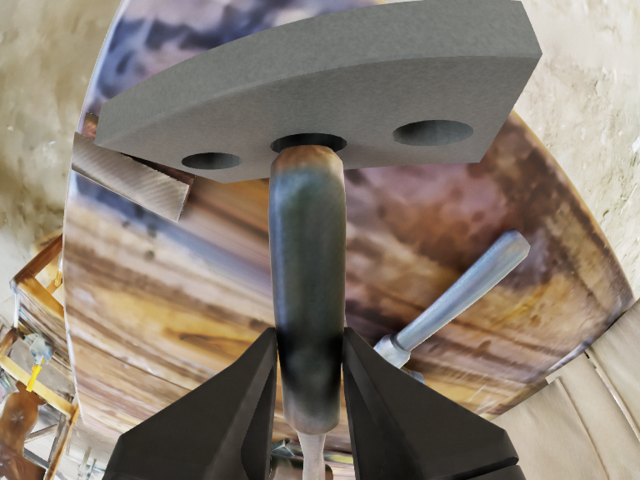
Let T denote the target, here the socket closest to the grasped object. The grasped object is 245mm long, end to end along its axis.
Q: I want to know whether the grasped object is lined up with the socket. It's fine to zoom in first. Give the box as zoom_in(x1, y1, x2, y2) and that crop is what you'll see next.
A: zoom_in(140, 70, 490, 420)
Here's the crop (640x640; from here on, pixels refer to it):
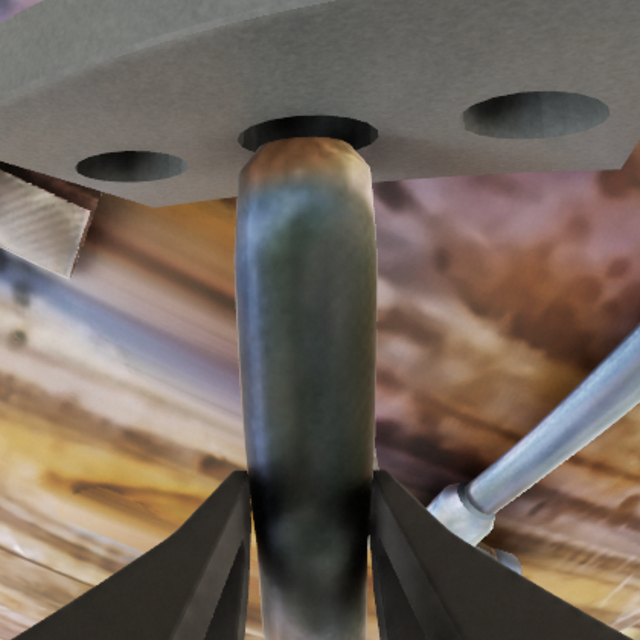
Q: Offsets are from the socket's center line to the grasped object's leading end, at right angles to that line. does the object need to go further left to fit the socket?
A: no
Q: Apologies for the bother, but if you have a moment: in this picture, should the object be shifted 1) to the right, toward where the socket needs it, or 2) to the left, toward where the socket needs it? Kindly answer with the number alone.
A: 1
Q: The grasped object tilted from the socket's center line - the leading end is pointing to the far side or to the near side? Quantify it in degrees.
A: near side, 3 degrees
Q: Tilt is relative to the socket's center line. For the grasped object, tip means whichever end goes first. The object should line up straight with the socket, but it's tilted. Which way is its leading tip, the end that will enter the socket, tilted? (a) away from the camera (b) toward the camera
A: b
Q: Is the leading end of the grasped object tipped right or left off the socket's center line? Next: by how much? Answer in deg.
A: 0 degrees
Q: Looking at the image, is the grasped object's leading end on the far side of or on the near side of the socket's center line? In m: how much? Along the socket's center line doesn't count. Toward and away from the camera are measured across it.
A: far side, 0.0032 m
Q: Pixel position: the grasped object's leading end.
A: [303, 148]
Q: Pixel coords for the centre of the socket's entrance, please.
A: [307, 138]
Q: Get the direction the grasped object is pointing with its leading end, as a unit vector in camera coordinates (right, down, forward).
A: [-0.02, -1.00, -0.02]
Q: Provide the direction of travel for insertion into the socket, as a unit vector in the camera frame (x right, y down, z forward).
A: [-0.01, -1.00, 0.03]
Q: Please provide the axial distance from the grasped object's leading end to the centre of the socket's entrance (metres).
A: 0.0010 m
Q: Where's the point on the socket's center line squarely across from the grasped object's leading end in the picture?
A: [307, 143]
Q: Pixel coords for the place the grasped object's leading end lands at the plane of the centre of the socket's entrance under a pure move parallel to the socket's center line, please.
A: [303, 143]
